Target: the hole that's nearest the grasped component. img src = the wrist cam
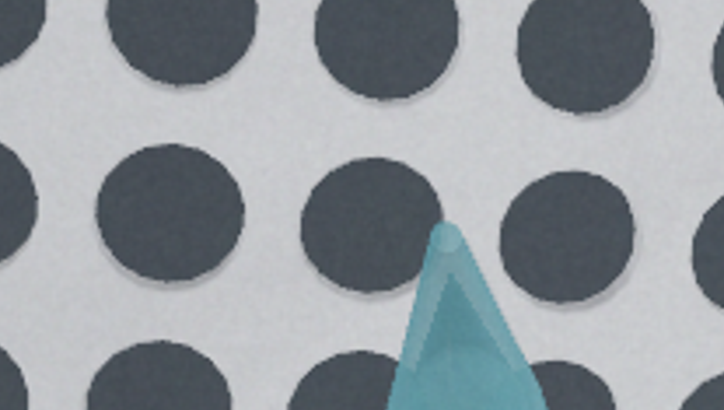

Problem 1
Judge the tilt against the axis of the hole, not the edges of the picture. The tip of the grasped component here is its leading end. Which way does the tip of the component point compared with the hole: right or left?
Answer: Right

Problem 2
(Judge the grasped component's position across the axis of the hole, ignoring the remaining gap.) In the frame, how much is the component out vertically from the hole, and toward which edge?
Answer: 0.9 mm, toward the top edge

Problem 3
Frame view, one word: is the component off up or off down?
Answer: up

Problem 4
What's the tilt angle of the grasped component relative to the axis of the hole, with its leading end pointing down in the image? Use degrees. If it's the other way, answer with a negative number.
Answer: -1

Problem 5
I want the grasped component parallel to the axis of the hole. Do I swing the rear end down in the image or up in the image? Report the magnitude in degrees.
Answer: 1 deg up
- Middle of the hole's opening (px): (374, 230)
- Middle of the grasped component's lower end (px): (446, 237)
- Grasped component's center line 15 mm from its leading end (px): (455, 313)
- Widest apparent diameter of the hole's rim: 147 px
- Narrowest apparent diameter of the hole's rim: 142 px
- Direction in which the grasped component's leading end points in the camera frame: [-0.10, -0.24, 0.97]
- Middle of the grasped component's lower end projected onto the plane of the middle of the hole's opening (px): (434, 211)
